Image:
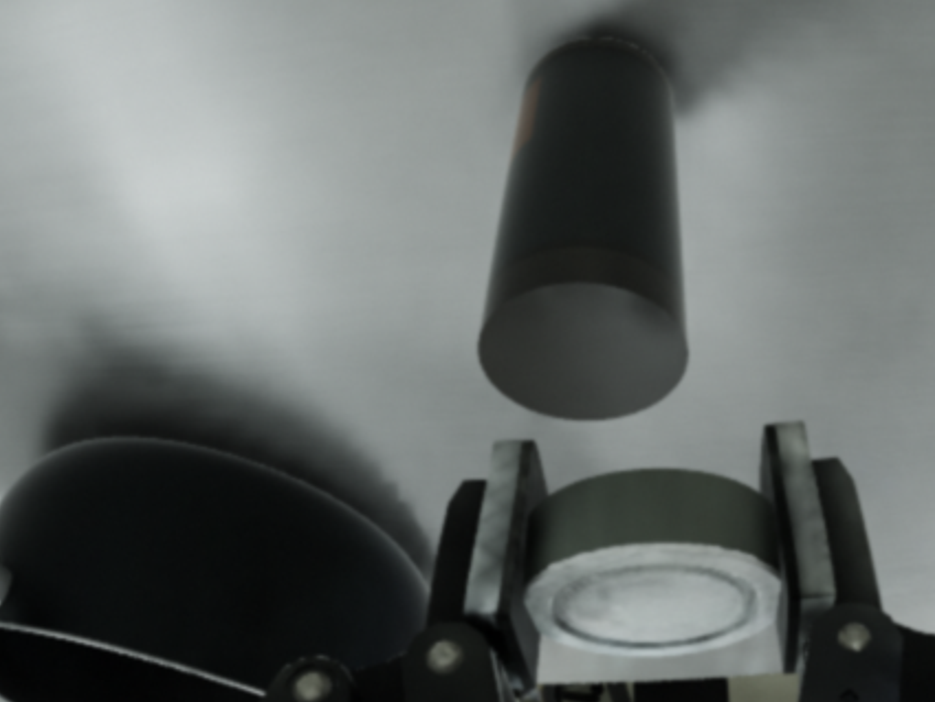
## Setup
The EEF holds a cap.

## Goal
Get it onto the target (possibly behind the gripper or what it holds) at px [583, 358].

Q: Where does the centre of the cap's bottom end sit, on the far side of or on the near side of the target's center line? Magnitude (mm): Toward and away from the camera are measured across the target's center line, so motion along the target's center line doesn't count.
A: 4 mm to the near side

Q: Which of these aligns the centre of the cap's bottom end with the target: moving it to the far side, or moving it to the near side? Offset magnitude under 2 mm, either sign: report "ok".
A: Far side

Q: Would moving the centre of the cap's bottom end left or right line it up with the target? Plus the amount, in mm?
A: 12 mm left

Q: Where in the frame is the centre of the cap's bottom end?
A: (651, 536)

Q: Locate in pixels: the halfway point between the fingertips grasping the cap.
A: (650, 457)

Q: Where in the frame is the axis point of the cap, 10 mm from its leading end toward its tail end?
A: (654, 593)

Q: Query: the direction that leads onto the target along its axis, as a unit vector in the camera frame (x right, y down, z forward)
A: [-0.03, -0.70, 0.71]

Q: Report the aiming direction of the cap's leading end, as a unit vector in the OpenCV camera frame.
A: [-0.05, -0.71, 0.70]

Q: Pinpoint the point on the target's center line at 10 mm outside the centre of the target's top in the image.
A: (581, 400)

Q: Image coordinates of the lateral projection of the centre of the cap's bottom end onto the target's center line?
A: (575, 547)

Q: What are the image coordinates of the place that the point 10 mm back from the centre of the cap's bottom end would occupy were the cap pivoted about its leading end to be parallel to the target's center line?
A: (653, 593)

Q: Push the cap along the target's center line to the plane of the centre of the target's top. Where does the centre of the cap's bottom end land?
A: (647, 345)
